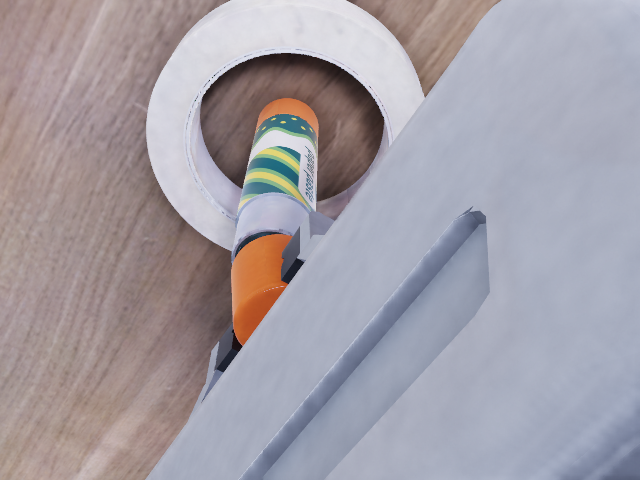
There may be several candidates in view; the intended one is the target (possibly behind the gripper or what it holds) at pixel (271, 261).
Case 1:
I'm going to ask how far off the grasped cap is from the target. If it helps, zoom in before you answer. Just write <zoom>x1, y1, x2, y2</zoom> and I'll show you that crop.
<zoom>150, 170, 320, 340</zoom>
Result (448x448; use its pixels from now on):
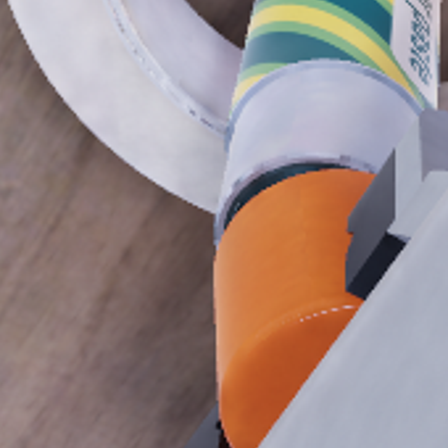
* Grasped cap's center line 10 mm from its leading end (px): [339, 322]
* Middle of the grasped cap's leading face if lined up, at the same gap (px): [315, 272]
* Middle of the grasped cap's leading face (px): [332, 268]
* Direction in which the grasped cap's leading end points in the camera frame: [-0.13, -0.53, 0.84]
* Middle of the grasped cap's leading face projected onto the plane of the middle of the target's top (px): [336, 238]
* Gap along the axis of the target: 5.8 mm
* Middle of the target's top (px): [318, 241]
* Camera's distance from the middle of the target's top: 19.1 cm
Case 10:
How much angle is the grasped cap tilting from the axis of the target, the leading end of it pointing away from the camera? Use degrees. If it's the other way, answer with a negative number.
+4
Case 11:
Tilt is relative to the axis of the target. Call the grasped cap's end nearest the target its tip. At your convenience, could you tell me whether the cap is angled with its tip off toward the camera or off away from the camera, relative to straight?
Away
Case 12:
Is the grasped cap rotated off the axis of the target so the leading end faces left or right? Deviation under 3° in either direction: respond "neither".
Left
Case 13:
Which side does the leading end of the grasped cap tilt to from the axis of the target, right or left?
Left
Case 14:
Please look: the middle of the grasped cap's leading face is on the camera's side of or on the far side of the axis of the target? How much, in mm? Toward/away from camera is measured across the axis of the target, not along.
Camera's side, 0.7 mm
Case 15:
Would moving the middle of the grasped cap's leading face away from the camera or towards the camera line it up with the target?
Away
